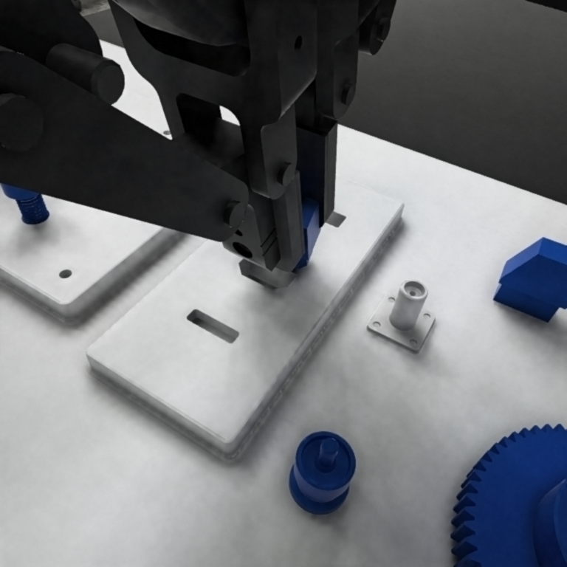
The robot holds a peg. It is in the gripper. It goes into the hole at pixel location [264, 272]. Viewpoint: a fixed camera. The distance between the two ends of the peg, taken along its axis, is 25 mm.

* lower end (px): (285, 254)
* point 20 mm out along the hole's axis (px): (267, 225)
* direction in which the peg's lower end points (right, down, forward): [0.07, 0.52, 0.85]
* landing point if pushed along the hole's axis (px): (285, 257)
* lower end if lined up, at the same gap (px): (265, 269)
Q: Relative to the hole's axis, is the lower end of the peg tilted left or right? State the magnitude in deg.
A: right, 7 degrees
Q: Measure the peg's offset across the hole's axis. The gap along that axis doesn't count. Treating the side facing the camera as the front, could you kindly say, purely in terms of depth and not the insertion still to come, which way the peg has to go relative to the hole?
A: Toward the front
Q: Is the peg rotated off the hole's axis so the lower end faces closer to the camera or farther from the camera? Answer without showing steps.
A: farther
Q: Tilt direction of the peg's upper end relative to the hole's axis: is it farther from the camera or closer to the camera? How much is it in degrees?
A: closer, 12 degrees
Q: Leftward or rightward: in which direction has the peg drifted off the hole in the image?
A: Rightward
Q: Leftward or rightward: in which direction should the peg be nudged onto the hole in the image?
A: Leftward
